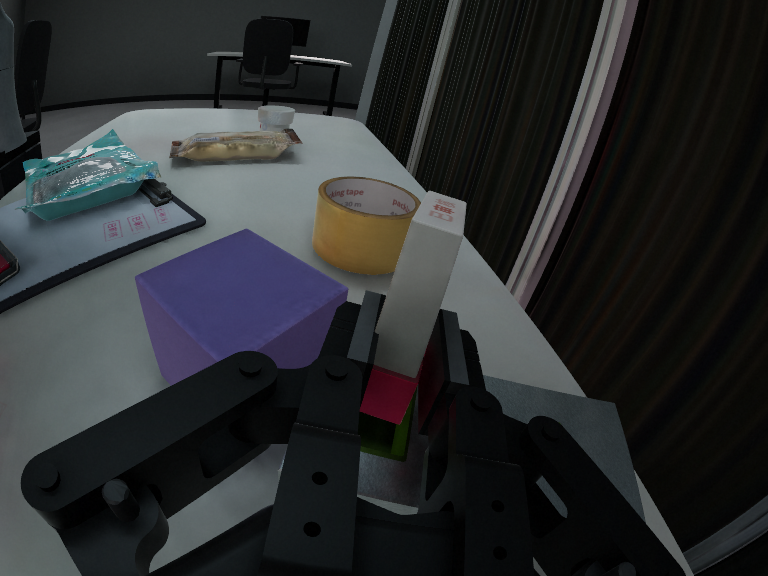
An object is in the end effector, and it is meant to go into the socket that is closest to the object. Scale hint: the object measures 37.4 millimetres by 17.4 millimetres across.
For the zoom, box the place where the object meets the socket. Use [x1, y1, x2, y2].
[180, 160, 550, 530]
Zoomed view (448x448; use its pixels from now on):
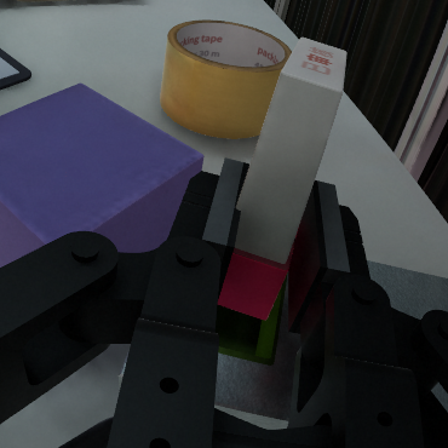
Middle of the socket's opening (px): (246, 295)
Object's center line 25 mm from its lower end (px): (274, 197)
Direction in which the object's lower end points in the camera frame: [-0.23, 0.83, 0.50]
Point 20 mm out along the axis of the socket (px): (260, 254)
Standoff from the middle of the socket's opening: 15.0 mm
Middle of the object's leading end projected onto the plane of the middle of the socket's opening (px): (241, 294)
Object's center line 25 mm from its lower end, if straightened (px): (271, 201)
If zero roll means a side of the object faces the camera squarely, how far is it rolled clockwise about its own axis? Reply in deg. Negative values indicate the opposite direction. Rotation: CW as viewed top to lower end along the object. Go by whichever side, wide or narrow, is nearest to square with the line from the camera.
0
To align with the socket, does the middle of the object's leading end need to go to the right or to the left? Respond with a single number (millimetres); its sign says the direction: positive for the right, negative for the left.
1.8
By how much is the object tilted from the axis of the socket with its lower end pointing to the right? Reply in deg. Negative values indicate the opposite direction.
-1
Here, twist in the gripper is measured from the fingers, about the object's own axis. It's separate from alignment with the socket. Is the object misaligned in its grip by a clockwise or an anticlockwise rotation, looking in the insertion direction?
Clockwise
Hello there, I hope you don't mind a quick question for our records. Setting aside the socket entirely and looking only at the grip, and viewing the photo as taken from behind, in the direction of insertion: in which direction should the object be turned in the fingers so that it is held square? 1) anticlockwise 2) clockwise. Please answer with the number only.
1
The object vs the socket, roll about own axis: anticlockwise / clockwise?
Clockwise
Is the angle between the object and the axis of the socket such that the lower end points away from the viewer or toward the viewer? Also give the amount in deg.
5° toward
